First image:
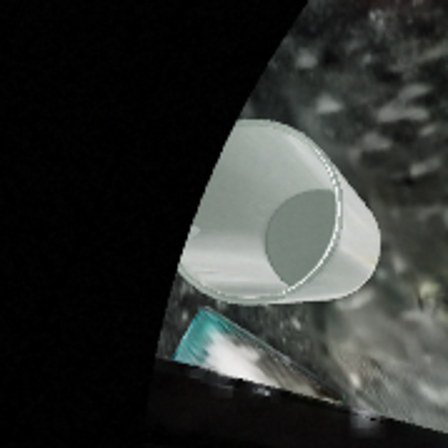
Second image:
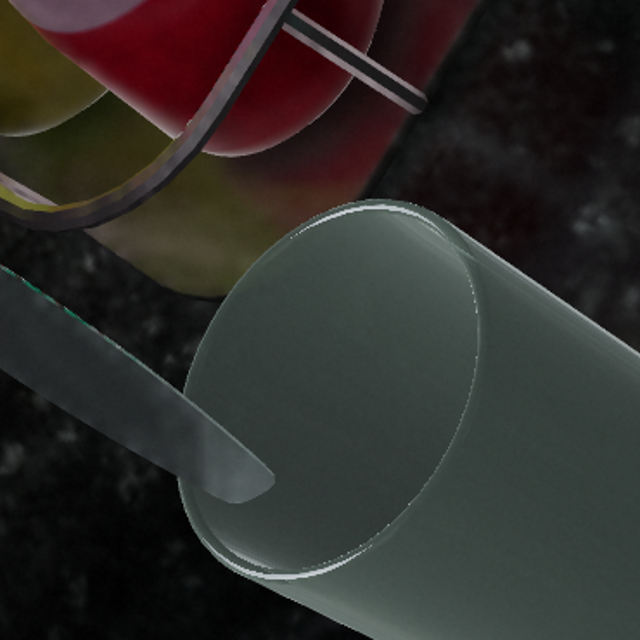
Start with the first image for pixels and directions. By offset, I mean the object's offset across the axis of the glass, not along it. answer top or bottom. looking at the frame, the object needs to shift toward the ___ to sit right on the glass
top
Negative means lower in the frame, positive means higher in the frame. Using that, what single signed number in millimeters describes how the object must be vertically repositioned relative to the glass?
+11.4 mm
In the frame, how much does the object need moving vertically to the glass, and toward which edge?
11.4 mm, toward the top edge
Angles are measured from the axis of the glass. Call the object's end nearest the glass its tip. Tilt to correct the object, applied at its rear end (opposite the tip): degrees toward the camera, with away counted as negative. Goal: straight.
-7°
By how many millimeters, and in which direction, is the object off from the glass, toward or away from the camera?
17.0 mm away from the camera
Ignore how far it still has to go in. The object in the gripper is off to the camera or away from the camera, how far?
Away from the camera, 17.0 mm.
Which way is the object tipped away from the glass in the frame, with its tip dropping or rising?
rising
